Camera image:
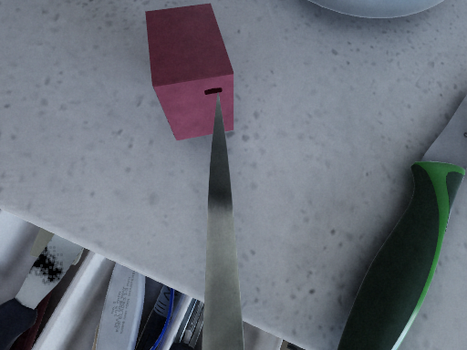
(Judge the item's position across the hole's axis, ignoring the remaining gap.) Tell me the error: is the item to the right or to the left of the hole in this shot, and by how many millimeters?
To the right, 1 millimeter
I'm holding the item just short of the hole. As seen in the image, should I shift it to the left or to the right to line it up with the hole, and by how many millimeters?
To the left, 1 mm
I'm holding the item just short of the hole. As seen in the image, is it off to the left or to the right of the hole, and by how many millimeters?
To the right, 1 mm
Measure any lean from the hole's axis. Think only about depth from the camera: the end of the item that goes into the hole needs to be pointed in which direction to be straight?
Away from the camera
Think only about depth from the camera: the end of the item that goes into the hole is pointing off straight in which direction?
Toward the camera
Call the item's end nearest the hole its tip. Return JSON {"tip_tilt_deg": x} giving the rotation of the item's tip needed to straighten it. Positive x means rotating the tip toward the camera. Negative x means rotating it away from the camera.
{"tip_tilt_deg": -7.2}
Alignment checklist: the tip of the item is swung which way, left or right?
right
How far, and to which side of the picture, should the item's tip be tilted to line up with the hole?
12.0° to the left
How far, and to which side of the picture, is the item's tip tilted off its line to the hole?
12.0° to the right
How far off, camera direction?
4 mm too close to the camera.
